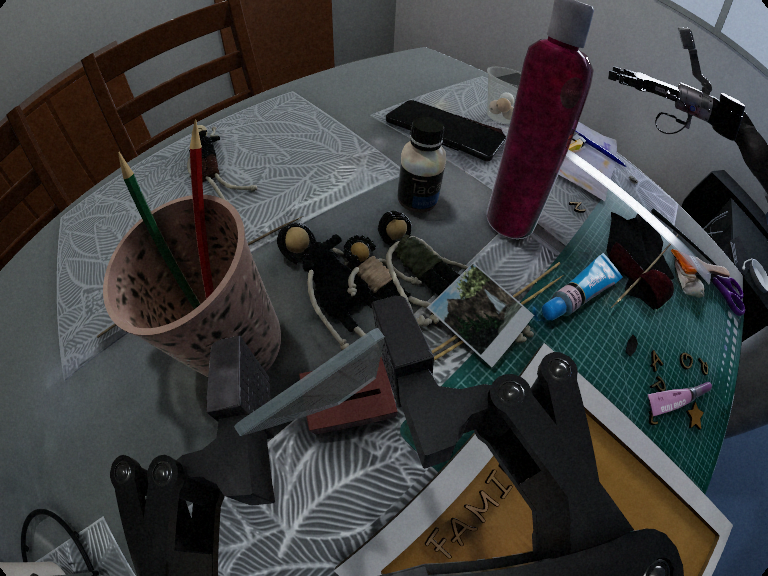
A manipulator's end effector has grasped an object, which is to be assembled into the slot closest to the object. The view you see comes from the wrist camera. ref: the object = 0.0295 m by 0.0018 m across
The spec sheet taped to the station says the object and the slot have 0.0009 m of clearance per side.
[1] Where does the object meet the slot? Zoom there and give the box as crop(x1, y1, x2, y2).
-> crop(300, 290, 450, 440)
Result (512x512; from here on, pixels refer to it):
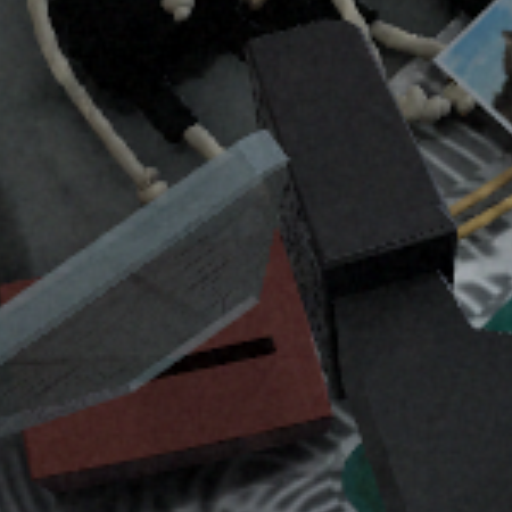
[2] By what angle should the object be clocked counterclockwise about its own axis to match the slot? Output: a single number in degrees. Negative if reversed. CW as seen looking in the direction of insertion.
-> -23
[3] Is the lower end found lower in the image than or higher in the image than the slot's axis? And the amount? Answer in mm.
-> higher, 2.4 mm
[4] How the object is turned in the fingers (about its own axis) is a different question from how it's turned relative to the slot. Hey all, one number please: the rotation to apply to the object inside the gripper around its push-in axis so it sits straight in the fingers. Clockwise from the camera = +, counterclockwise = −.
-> 21°
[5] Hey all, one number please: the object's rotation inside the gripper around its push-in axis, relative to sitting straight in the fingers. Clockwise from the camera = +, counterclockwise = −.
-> -21°
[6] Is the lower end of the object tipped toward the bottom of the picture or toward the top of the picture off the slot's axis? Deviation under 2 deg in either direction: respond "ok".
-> up
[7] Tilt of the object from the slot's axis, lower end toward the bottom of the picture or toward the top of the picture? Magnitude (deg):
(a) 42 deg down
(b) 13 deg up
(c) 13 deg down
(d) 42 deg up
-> b
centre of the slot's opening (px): (196, 361)
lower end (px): (193, 343)
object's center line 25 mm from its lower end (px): (186, 342)
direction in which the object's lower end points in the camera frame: [-0.03, 0.31, 0.95]
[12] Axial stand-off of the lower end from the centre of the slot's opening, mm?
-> Can't tell exactly from nearly end-on: roughly 0 to 15 mm. A side view would help.
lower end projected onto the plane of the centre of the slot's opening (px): (194, 349)
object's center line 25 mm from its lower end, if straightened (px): (187, 310)
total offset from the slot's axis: 2.4 mm
